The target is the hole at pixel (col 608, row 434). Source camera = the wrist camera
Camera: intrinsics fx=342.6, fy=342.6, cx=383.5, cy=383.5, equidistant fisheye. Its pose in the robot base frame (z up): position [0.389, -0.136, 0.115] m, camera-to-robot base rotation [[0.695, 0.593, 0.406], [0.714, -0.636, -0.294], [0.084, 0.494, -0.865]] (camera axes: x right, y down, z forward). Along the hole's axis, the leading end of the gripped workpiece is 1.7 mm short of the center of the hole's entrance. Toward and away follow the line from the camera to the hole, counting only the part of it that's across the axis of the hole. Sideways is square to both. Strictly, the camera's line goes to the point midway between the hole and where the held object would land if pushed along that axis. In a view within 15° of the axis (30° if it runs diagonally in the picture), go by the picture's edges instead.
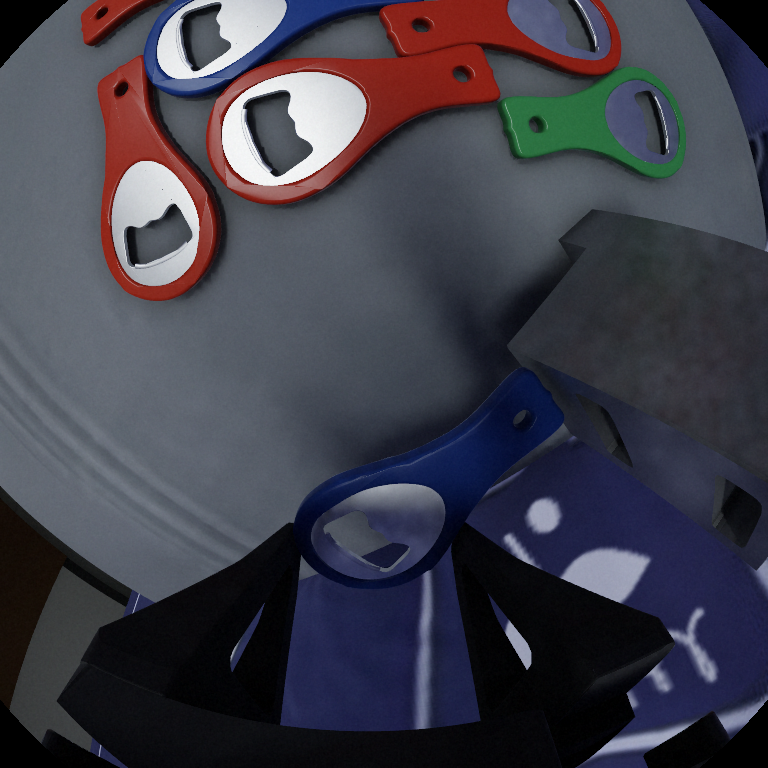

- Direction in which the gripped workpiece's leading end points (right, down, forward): [0.72, -0.67, -0.17]
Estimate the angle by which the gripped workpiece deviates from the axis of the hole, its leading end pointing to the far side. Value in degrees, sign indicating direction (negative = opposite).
-3
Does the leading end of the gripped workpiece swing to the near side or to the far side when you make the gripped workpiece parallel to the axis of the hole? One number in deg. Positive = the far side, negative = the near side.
+3
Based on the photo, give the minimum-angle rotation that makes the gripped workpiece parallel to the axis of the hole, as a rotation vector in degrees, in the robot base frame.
[-7, 0, 2]
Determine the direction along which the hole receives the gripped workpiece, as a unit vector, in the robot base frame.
[0.00, 0.97, -0.24]
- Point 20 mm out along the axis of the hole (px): (561, 490)
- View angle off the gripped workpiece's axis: 80 degrees
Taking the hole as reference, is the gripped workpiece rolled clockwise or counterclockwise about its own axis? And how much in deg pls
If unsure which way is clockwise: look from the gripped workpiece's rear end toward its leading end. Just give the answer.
11 degrees counterclockwise
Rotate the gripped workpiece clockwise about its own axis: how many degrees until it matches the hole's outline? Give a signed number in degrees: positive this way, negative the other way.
+11
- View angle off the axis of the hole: 76 degrees
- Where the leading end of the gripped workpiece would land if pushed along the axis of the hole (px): (551, 385)
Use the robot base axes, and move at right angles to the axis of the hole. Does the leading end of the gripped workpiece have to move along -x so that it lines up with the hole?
No
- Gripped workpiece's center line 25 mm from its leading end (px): (484, 448)
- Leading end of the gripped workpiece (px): (548, 390)
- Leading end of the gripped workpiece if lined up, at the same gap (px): (604, 439)
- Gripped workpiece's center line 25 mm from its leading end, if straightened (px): (490, 455)
